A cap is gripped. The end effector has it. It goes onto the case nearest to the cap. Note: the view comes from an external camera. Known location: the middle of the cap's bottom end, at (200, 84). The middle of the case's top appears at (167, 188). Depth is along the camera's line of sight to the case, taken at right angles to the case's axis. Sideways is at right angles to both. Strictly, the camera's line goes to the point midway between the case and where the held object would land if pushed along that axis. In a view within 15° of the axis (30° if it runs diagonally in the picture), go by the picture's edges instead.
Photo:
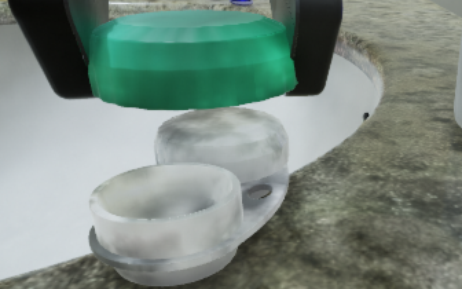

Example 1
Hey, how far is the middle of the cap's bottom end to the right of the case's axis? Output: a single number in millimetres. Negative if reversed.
+7.9

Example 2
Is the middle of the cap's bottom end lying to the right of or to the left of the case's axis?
right

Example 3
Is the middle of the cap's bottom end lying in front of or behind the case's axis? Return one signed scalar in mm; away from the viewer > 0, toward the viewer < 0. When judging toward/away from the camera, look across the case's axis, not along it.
-8.6

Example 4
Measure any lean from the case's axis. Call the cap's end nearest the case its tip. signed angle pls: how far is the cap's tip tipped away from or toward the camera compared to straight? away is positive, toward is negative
-2°

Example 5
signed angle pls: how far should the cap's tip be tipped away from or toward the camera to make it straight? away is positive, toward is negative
+2°

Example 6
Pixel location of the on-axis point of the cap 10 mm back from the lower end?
(192, 19)

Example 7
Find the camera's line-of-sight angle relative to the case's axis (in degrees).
66 degrees

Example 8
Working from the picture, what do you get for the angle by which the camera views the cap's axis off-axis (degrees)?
77 degrees

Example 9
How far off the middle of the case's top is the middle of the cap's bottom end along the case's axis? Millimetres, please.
21.8 mm

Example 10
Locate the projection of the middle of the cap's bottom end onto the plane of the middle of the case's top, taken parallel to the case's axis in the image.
(214, 203)

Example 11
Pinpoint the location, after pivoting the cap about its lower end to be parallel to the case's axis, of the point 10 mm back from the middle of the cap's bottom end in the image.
(193, 20)
